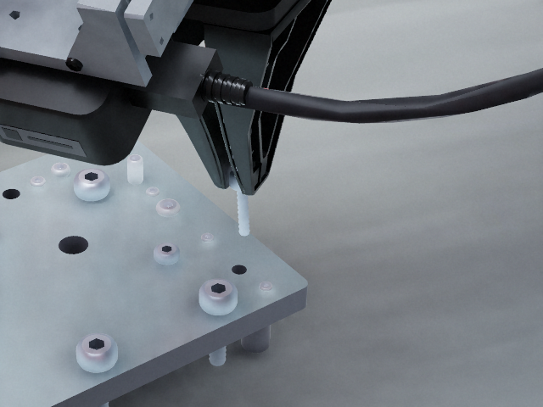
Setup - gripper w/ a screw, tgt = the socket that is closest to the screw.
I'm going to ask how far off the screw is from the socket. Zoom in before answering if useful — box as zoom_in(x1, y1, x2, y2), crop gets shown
zoom_in(160, 170, 280, 290)
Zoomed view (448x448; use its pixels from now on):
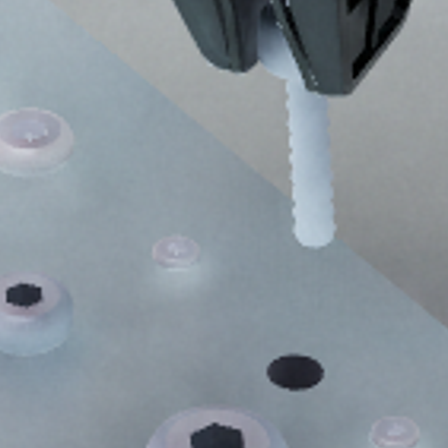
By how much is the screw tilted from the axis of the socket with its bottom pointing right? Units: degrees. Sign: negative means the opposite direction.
4
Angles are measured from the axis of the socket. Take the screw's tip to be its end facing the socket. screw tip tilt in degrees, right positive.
4
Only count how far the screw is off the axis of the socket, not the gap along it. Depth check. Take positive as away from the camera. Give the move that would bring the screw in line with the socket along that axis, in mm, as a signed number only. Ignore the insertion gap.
-8
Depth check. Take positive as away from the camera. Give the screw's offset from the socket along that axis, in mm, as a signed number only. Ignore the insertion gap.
+8
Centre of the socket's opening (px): (295, 372)
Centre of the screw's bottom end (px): (315, 237)
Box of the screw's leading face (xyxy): [294, 224, 336, 249]
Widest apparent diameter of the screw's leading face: 42 px
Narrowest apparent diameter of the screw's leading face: 24 px
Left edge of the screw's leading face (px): (294, 237)
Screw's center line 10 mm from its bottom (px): (310, 144)
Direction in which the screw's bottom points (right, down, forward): [0.03, 0.82, 0.57]
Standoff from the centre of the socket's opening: 9 mm
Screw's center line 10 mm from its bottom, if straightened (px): (317, 146)
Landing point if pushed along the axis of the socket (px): (313, 319)
